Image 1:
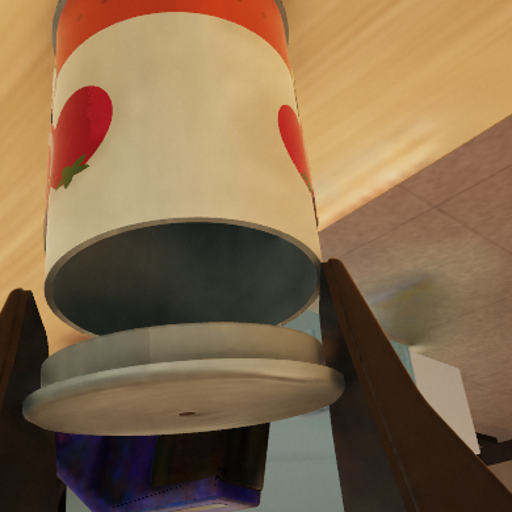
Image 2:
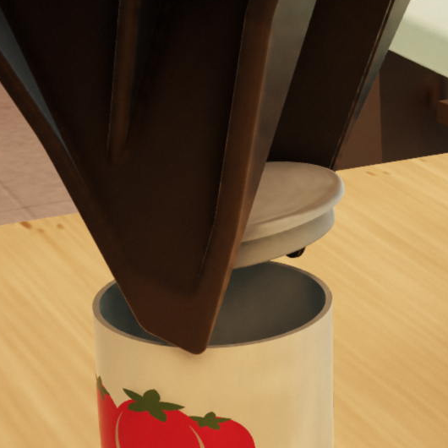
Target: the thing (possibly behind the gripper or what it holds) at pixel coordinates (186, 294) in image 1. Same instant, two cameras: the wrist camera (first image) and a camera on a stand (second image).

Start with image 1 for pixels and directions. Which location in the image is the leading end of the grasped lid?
x=184, y=363
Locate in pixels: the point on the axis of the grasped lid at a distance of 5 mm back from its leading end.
x=186, y=396
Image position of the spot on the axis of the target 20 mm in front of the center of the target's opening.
x=193, y=415
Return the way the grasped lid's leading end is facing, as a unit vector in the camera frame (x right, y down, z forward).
[-0.09, -0.94, 0.33]
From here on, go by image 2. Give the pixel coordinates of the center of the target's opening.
x=212, y=299
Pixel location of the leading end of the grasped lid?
x=223, y=235
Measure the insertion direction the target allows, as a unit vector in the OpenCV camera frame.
[0.01, 0.94, 0.35]
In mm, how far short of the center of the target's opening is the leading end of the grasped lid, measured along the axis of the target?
12.5 mm
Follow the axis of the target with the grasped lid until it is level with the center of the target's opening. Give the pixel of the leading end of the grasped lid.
x=225, y=299
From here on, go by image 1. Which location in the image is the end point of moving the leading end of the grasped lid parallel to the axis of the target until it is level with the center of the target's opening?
x=180, y=288
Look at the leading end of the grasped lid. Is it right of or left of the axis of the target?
Left
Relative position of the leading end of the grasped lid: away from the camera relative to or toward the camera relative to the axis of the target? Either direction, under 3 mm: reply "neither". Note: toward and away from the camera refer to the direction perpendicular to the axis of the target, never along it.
neither
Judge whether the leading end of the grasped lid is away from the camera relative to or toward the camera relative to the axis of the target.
Toward
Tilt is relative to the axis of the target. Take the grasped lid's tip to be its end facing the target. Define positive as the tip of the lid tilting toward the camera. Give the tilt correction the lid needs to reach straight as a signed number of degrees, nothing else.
-8.2
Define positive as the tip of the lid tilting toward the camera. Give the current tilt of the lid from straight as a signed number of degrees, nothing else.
8.2
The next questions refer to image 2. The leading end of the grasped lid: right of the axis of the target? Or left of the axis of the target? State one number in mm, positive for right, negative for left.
+2.4
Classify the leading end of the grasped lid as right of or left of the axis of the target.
Right
